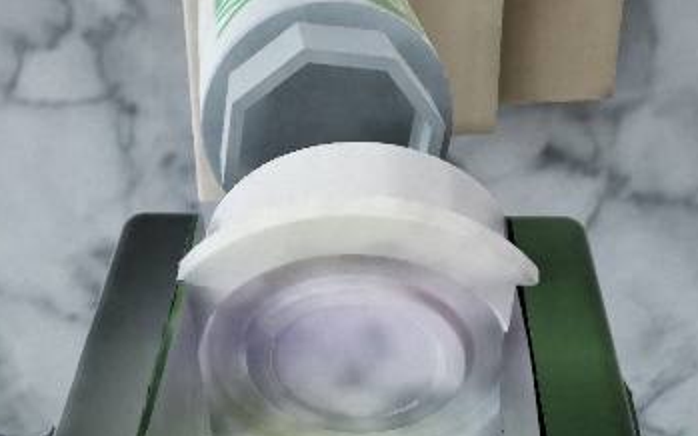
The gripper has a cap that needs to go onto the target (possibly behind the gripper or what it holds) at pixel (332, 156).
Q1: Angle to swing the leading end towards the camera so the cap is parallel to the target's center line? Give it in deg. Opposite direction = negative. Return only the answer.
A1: -14
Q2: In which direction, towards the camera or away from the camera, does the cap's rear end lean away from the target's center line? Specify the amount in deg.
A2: 14 deg away
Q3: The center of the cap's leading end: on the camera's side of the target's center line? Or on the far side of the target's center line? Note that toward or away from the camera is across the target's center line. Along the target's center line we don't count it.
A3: Far side
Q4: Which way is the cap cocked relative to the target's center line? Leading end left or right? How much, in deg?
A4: 11 deg right
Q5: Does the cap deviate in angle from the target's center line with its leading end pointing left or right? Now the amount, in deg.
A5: 11 deg right
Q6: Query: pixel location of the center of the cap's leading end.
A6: (358, 262)
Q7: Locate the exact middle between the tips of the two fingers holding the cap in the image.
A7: (358, 297)
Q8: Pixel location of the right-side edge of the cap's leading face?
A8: (517, 243)
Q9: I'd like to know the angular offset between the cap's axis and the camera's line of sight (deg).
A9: 43
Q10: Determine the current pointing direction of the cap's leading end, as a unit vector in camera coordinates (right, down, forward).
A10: [0.06, -0.72, 0.69]
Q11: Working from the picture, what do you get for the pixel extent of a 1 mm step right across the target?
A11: 9.7
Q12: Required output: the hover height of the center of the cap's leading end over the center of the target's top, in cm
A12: 1.84
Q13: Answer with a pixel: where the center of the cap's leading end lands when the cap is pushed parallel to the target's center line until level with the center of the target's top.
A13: (338, 183)
